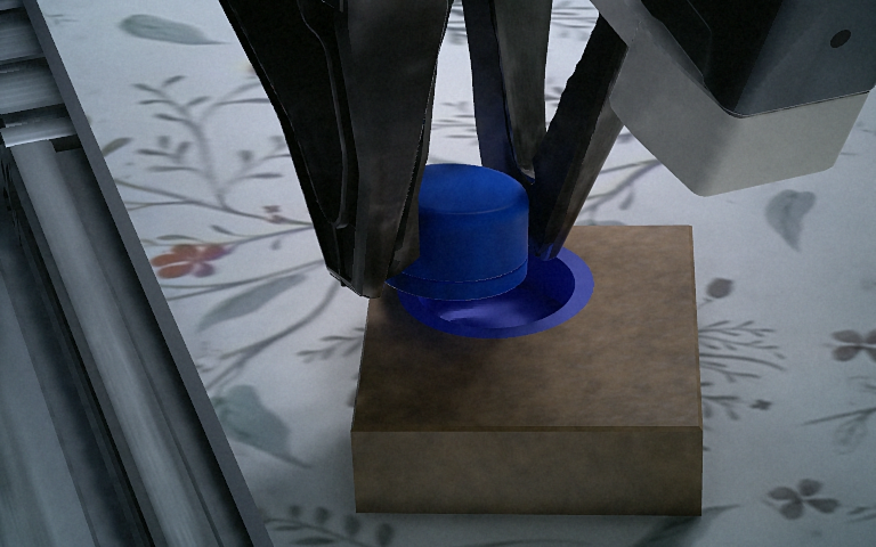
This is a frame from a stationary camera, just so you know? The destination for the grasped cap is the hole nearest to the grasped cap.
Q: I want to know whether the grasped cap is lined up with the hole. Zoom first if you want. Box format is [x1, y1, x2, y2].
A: [250, 90, 650, 490]
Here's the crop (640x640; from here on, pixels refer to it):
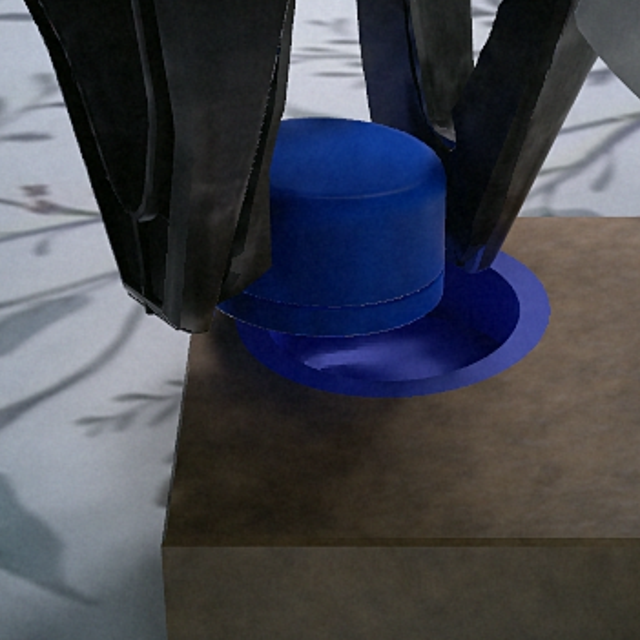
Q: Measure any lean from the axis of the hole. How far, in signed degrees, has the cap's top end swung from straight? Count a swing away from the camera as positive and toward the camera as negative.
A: +7°
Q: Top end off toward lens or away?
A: away
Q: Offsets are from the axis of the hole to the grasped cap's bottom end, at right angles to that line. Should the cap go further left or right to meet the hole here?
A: right
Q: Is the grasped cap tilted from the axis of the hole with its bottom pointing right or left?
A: Left
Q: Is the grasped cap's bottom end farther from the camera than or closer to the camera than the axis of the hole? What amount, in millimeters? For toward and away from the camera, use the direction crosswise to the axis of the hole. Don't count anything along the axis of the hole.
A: Closer, 1.6 mm
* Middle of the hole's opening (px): (392, 311)
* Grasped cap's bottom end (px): (321, 286)
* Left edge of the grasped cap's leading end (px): (200, 283)
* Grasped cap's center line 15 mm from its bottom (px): (325, 175)
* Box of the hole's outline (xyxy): [265, 245, 520, 380]
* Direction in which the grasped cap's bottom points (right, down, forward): [-0.03, 0.91, 0.41]
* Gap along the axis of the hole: 5.1 mm
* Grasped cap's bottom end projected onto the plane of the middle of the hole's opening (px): (323, 320)
